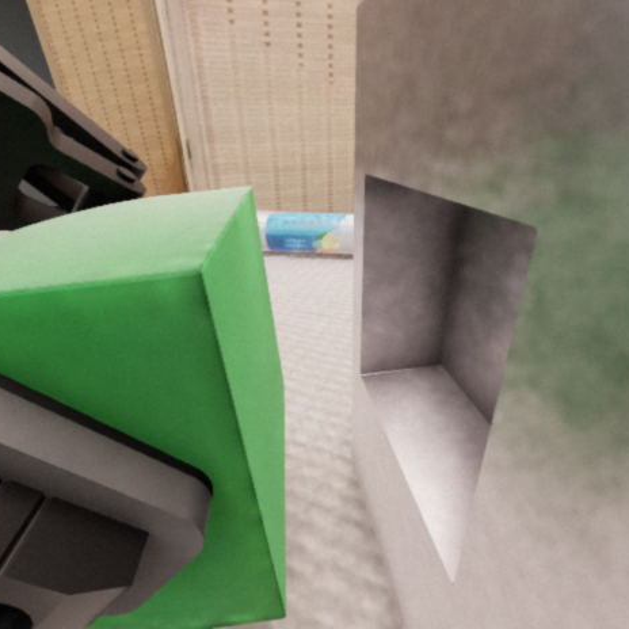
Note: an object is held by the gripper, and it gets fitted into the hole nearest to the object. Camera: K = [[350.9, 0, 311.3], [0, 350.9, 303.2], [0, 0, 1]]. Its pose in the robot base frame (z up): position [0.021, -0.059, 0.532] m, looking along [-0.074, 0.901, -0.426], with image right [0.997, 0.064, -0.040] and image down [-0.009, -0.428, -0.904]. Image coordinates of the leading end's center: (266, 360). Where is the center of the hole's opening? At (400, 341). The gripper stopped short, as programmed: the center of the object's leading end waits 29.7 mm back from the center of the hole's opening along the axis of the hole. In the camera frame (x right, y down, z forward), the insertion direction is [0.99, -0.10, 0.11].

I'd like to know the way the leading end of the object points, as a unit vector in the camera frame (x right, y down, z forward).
[0.99, -0.12, 0.03]
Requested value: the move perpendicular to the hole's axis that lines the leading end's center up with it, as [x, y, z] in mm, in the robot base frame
[-0.1, 0.3, 1.0]
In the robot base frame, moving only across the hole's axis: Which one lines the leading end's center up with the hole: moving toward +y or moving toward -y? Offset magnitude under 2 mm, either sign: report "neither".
neither
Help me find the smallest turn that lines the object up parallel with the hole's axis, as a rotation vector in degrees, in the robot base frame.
[-1, 3, 4]
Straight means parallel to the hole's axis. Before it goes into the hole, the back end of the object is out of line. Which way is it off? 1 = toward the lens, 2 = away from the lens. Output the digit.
2
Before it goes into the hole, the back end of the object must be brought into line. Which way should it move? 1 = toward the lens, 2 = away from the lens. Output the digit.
1
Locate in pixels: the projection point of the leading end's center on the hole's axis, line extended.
(265, 356)
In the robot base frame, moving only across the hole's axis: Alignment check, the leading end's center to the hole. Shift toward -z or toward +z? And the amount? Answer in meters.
+z, 0.0010 m
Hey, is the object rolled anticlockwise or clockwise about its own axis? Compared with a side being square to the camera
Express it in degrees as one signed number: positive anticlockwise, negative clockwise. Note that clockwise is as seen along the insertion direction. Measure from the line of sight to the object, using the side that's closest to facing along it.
-34.0
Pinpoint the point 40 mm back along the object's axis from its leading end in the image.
(75, 384)
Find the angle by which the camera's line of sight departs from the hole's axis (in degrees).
70.3°
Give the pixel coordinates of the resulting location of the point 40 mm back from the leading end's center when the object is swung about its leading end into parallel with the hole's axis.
(64, 383)
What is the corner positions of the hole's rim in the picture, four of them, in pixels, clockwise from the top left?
(364, 173), (538, 227), (453, 585), (360, 374)
